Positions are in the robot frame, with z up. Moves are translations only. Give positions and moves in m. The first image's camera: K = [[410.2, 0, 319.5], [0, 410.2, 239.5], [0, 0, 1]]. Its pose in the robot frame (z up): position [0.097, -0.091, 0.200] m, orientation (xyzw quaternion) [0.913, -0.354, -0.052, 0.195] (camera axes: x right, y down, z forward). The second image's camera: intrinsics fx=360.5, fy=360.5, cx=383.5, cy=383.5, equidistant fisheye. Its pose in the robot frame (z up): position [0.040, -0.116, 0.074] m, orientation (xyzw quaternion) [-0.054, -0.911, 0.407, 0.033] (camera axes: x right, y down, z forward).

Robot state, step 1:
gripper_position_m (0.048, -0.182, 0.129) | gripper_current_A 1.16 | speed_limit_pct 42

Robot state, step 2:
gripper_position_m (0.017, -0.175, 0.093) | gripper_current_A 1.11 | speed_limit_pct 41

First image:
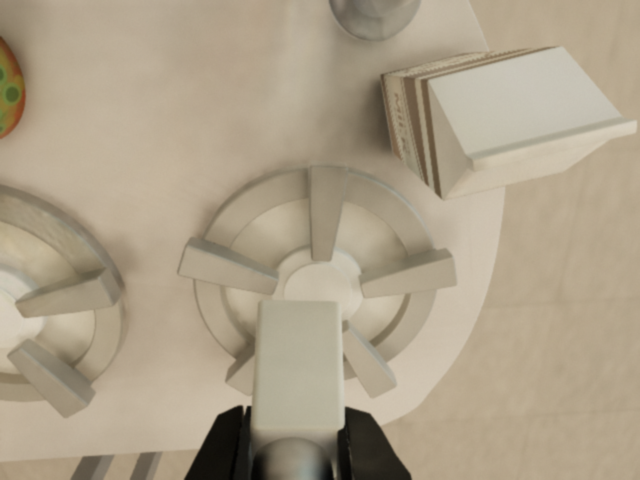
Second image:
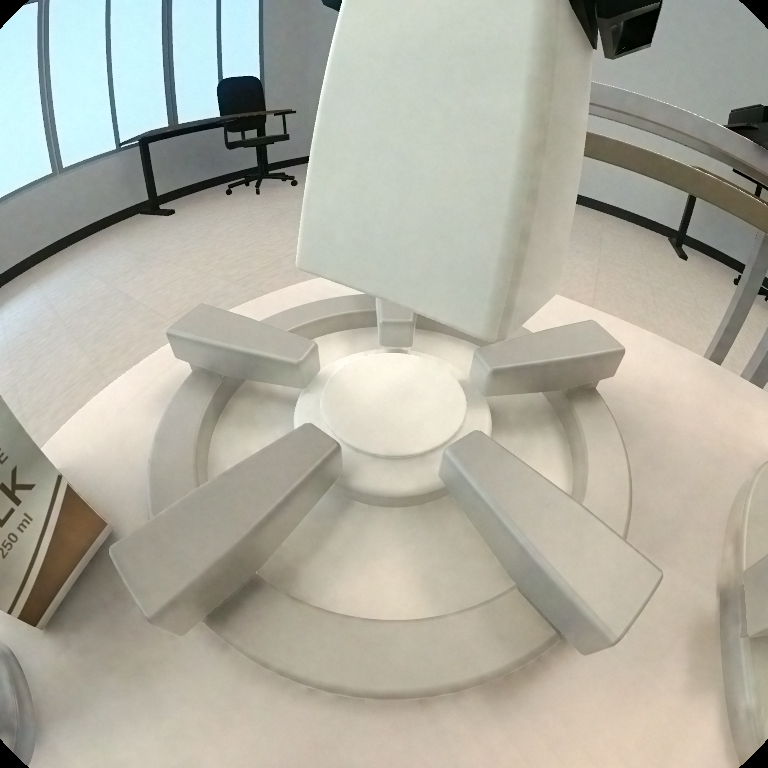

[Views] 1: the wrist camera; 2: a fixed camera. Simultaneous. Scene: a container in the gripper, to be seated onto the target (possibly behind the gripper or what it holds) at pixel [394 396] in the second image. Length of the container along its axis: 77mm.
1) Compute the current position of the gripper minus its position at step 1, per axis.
(-0.031, 0.007, -0.036)
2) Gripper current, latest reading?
1.11 A
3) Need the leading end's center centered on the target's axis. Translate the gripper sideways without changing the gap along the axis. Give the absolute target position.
(0.022, -0.184, 0.093)
